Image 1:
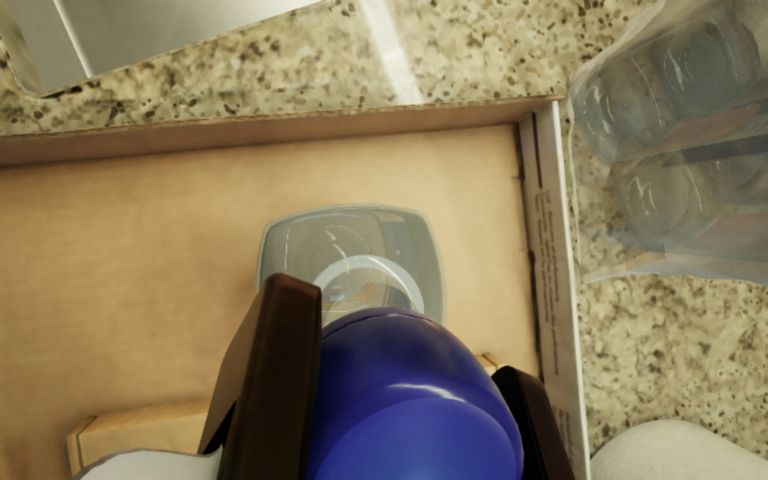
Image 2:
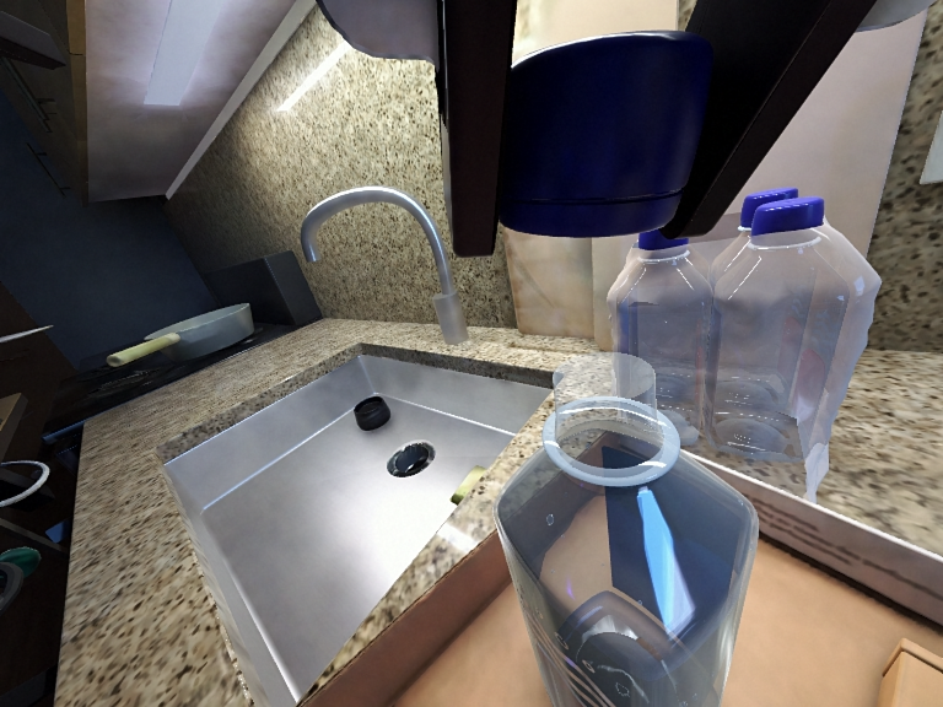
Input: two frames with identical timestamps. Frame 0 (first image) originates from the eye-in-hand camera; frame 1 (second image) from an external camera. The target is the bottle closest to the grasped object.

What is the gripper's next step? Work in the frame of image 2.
Swing the grasped object's back end 12 degrees left and 5 degrees to the far side, pivoting on its leading end. Shift the grasped object 2.0 mm right and 4.2 mm to the far side. Then guide it straight on.
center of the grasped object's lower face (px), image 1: (377, 392)
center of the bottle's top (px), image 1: (373, 331)
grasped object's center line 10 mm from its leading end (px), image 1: (392, 430)
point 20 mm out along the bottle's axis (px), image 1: (387, 355)
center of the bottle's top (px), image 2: (601, 373)
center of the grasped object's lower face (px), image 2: (579, 218)
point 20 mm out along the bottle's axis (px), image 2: (595, 294)
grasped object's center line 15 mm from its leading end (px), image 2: (591, 117)
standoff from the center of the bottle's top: 36.3 mm
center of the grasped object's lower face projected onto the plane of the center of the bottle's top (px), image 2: (592, 383)
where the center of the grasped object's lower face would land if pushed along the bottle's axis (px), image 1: (354, 338)

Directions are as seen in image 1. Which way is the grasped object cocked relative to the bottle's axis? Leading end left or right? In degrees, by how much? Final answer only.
4 degrees left

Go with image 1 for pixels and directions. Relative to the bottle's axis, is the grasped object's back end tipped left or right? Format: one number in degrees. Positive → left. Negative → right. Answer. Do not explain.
-4
